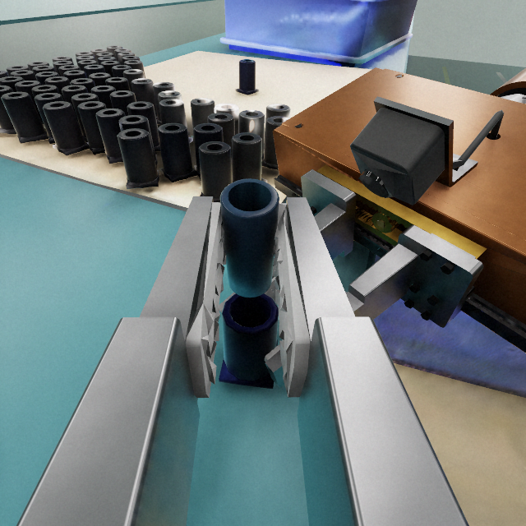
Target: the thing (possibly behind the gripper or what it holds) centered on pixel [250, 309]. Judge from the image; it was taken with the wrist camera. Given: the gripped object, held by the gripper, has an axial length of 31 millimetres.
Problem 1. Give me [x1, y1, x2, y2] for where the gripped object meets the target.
[80, 90, 370, 380]
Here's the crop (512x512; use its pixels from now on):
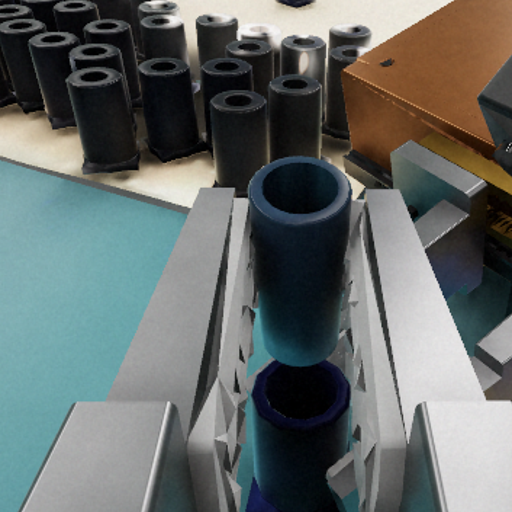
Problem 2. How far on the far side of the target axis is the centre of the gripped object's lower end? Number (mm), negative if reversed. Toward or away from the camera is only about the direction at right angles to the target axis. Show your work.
Leading end at [300, 334], target at [301, 388]
Gap along the axis ≈ 18.3 mm
Pushed straight in, it lands at [299, 405]
Its miss has a component of 17.4 px closer to the camera
Scale that way ≈ 4.25 px/mm
Offset = 17.4 / 4.25 = 4.1 mm
=> -4.1
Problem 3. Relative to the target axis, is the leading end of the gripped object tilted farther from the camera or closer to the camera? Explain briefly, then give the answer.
Leading end at [300, 334]
30 mm back along its center line: [300, 193]
If it were straight, that would be at [302, 167]
The difference has a component of 22.6 px closer to the camera
At about 4.13 px/mm, that's 22.6 / 4.13 = 5.5 mm
Its top leans asin(5.5 / 30) = 11° that way, so its leading end points farther from the camera
=> farther
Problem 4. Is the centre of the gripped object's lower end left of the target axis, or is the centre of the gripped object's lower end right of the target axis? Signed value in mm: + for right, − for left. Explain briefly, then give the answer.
Leading end at [300, 334], target at [301, 388]
Gap along the axis ≈ 18.3 mm
Pushed straight in, it lands at [299, 405]
Its miss has a component of 1.9 px left
Scale that way ≈ 5.38 px/mm
Offset = 1.9 / 5.38 = 0.4 mm
=> -0.4
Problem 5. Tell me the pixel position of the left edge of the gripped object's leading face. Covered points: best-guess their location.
[261, 334]
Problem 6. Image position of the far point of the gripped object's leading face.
[300, 304]
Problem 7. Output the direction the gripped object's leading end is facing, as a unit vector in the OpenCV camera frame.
[-0.03, 0.61, 0.79]
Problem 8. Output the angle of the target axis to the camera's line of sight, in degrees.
40°
